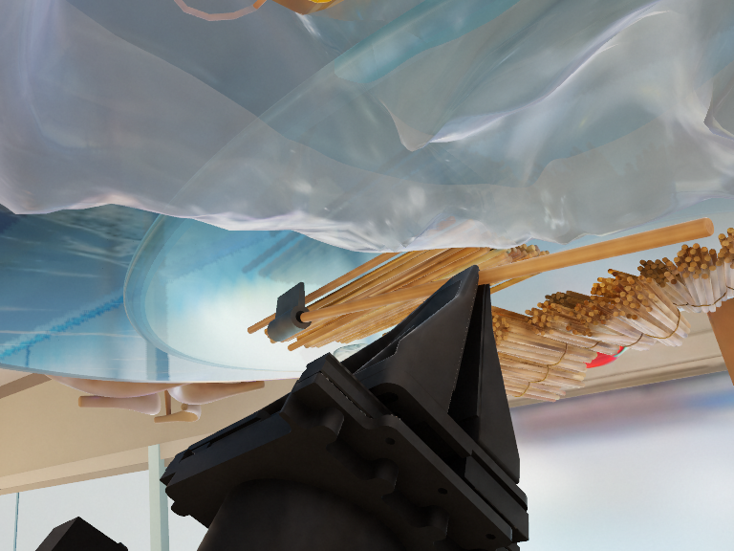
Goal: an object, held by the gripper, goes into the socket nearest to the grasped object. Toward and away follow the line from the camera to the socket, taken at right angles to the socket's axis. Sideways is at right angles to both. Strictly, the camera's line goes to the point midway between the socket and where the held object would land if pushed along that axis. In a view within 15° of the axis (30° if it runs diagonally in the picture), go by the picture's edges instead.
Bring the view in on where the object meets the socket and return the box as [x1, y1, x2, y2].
[270, 270, 370, 370]
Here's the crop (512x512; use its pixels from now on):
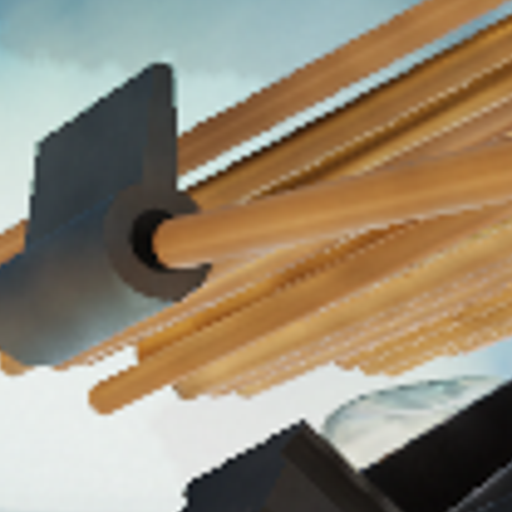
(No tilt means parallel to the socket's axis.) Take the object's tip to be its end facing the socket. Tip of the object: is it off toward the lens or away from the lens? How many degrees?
Away from the lens, 11°
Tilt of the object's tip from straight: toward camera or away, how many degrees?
Away, 11°
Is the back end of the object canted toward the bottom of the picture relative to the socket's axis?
Yes
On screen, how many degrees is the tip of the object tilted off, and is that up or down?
7°, up
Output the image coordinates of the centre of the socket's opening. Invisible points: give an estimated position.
(159, 240)
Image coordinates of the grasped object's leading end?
(176, 243)
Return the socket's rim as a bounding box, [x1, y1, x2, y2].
[130, 209, 188, 271]
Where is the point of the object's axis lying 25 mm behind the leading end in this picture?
(253, 226)
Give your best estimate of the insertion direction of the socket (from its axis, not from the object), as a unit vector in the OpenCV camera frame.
[-0.59, 0.34, 0.73]
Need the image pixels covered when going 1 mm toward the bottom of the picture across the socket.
7.0
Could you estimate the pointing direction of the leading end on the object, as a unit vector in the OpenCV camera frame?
[-0.51, 0.17, 0.84]
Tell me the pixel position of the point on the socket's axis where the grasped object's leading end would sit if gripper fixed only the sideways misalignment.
(186, 225)
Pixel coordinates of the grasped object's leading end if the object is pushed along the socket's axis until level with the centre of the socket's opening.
(150, 258)
